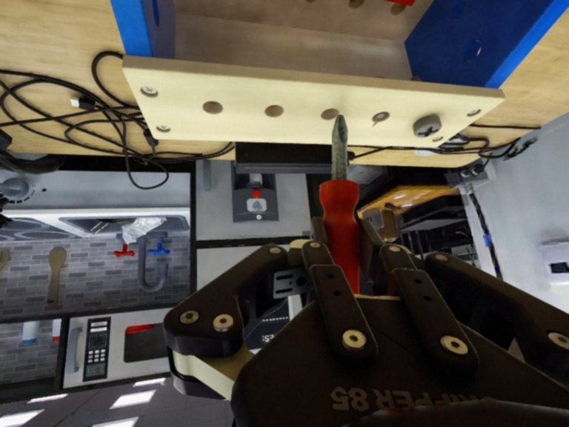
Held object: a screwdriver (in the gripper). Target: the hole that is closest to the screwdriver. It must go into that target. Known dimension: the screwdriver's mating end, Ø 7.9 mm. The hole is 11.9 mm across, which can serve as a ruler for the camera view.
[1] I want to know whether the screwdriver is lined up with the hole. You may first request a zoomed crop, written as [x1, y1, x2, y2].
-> [290, 60, 390, 160]
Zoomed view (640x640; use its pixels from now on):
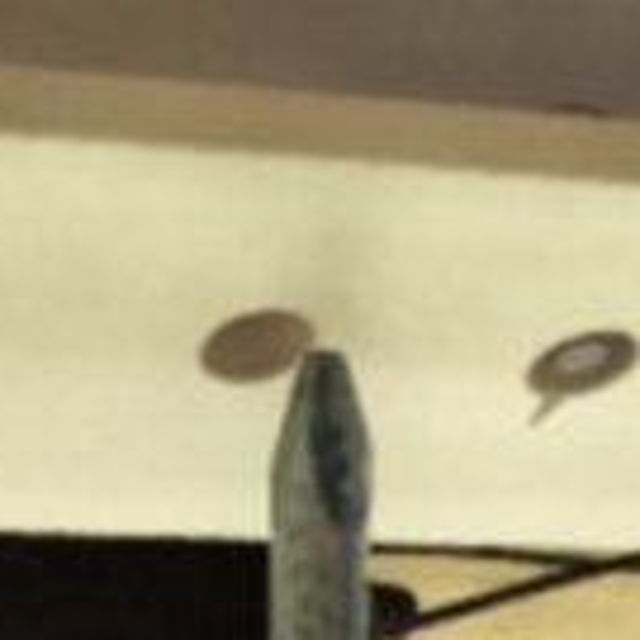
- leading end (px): (323, 358)
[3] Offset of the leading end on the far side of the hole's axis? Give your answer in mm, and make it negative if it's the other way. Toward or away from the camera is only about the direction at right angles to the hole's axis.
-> -1.6
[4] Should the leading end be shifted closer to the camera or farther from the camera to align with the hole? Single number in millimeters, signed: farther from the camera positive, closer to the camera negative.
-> 1.6
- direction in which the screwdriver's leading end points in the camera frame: [0.07, -0.97, 0.25]
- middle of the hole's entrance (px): (257, 348)
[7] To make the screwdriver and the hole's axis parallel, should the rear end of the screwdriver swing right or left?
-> right
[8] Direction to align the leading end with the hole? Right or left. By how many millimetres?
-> left, 6.7 mm
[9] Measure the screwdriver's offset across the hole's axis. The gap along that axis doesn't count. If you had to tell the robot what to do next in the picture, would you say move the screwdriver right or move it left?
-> I'd say move it left.
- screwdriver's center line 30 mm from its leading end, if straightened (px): (363, 608)
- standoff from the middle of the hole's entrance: 4.1 mm
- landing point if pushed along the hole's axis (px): (317, 325)
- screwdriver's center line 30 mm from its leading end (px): (319, 610)
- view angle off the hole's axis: 56°
